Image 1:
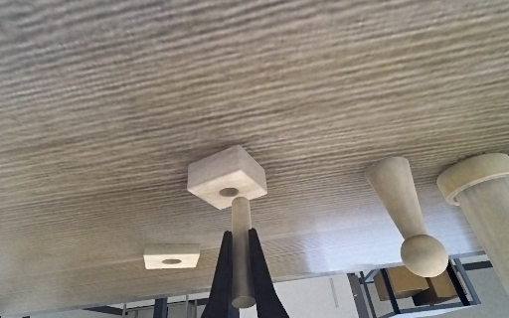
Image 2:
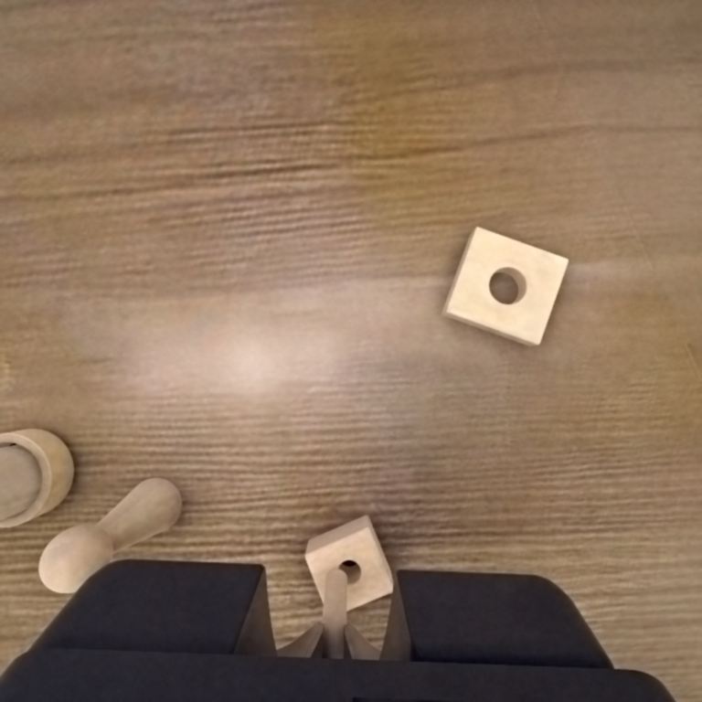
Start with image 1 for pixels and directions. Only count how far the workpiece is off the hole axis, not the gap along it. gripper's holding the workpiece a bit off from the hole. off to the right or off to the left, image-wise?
to the right

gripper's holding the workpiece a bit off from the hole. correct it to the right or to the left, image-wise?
to the left

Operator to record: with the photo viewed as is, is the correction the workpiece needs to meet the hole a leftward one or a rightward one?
Leftward

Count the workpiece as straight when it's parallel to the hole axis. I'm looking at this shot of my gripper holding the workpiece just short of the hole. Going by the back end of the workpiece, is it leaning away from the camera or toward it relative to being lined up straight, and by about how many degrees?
Toward the camera, 18°
